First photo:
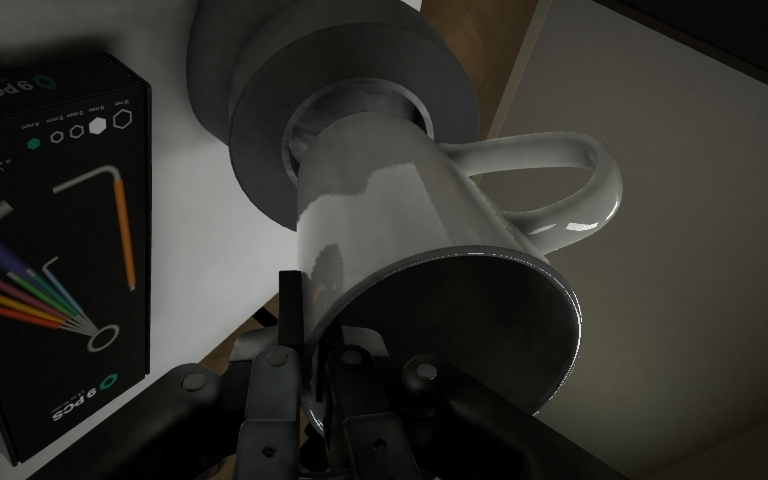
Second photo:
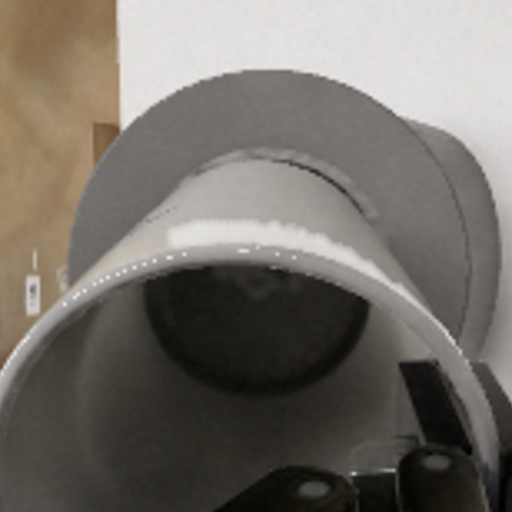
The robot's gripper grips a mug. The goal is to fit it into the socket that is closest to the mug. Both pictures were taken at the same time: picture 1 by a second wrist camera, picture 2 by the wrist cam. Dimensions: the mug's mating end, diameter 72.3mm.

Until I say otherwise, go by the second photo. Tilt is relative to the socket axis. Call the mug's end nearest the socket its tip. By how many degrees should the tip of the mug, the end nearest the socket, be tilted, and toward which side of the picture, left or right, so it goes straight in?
2° to the right
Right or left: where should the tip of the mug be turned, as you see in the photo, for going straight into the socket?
right
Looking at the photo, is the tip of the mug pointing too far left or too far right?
It's pointing too far left.
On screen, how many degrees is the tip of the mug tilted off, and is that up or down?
12°, up
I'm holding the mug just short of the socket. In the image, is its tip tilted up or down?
Up
